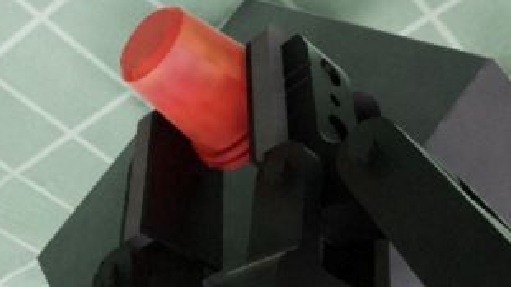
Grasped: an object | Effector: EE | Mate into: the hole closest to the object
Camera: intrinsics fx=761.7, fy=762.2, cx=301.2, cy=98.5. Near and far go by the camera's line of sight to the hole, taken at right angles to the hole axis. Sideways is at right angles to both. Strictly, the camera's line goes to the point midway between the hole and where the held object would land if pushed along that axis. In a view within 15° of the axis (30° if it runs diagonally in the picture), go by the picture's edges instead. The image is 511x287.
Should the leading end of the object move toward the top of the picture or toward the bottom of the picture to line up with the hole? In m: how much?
up, 0.0086 m
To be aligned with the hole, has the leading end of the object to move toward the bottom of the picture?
no
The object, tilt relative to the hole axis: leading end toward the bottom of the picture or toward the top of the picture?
up
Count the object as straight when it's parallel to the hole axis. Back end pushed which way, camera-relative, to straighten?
Away from the camera.
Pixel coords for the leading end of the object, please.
[247, 113]
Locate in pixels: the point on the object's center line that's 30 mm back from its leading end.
[150, 43]
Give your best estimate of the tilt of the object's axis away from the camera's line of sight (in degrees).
58°
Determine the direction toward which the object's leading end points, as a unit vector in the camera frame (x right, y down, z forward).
[0.64, 0.51, 0.57]
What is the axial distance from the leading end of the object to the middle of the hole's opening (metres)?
0.0248 m
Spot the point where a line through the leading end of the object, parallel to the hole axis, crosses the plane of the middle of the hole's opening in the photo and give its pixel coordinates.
[313, 170]
